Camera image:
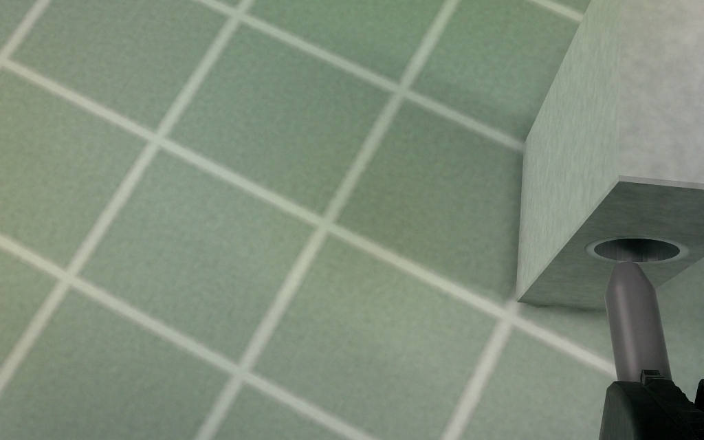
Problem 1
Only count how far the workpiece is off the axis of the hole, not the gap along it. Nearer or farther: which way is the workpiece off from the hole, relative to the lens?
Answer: Nearer

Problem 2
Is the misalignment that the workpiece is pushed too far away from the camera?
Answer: No

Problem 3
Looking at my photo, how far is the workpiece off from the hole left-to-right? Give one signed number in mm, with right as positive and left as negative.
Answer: -2 mm

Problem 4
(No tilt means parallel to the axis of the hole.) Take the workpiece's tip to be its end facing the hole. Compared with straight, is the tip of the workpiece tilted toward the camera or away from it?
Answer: The tip is tilted 5° away from the camera.

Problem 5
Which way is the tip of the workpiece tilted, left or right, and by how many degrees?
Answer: Left, 9 degrees

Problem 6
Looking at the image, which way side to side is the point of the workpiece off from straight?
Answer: Left

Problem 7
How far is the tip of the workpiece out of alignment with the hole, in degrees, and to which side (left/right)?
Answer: 9 degrees, left
